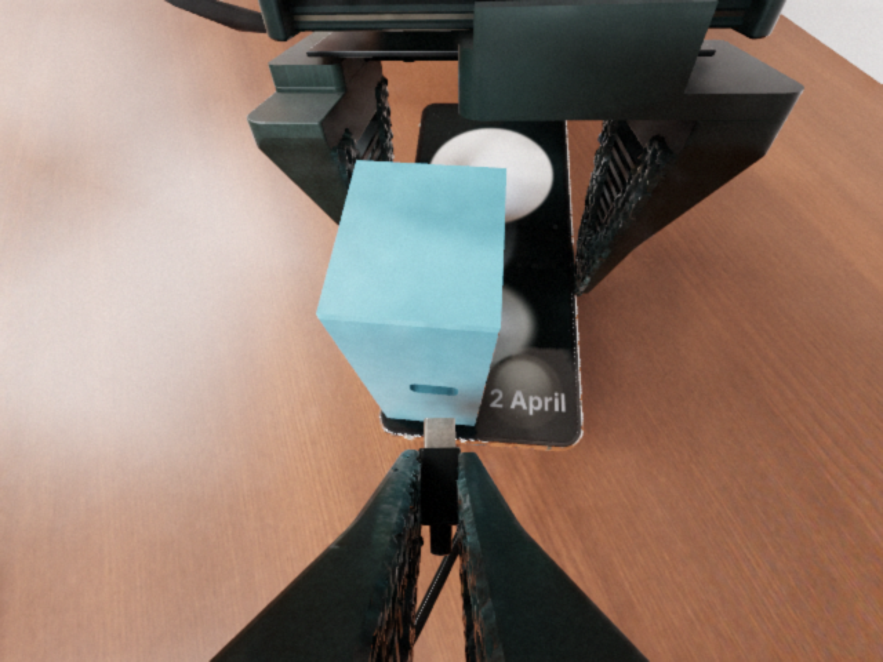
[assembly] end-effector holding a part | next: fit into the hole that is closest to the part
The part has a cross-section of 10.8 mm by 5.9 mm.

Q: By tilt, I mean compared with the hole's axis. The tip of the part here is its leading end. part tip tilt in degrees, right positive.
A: -7
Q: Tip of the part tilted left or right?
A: Left
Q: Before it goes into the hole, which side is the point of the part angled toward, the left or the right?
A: It's angled toward the left.
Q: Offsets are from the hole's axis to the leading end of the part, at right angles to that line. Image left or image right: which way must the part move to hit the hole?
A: Image left
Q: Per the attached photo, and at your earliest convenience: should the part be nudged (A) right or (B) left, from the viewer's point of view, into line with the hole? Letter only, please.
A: B
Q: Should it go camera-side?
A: Yes.
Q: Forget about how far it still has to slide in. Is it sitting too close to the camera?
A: No
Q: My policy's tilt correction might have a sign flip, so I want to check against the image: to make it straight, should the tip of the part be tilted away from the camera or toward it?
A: The tip should be tilted away from the camera.
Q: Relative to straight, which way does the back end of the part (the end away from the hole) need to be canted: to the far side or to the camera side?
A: Camera side
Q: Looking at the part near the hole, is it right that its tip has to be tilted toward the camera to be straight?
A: No
